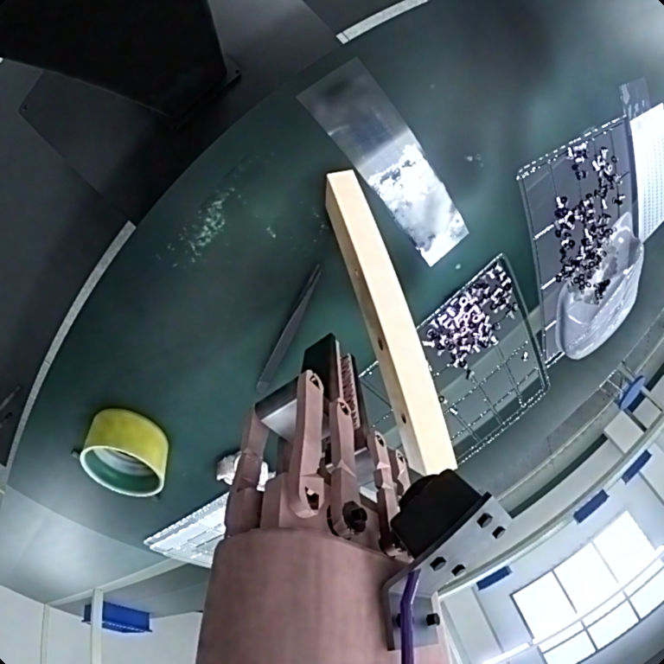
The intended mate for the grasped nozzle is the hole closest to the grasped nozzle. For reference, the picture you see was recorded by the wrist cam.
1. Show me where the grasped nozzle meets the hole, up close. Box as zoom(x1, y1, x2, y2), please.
zoom(300, 300, 400, 400)
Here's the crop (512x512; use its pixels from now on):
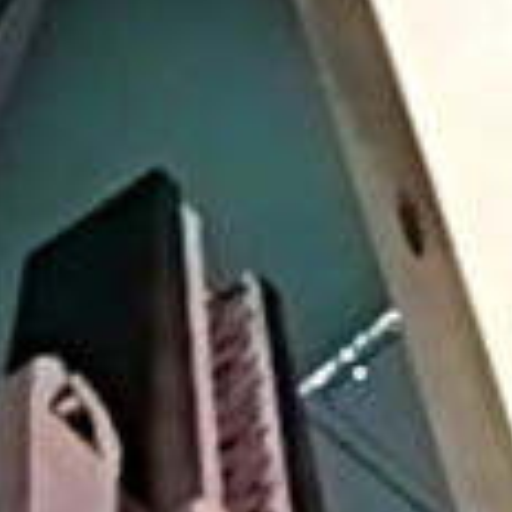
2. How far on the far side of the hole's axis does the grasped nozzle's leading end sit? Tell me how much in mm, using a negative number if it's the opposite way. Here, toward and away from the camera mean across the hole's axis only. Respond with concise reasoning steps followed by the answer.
Leading end at (203, 283), hole at (409, 220)
Gap along the axis ≈ 23.7 mm
Pushed straight in, it lands at (396, 227)
Its miss has a component of 13.9 px away from the camera
Scale that way ≈ 2.04 px/mm
Offset = 13.9 / 2.04 = 6.8 mm
Answer: +6.8
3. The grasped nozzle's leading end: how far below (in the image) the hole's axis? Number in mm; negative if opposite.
+0.4
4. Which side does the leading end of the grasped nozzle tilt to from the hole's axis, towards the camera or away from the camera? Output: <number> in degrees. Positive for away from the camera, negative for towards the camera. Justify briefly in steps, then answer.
If it were straight, the grasped nozzle would be seen about 84° from end-on
It's seen about 88° from end-on
Its rear end leans 88 - 84 = 4° away from the camera, so its leading end points towards the camera
Answer: -4
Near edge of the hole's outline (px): (418, 217)
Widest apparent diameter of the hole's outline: 83 px
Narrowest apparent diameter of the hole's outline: 20 px
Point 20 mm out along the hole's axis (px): (240, 269)
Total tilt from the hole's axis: 6°
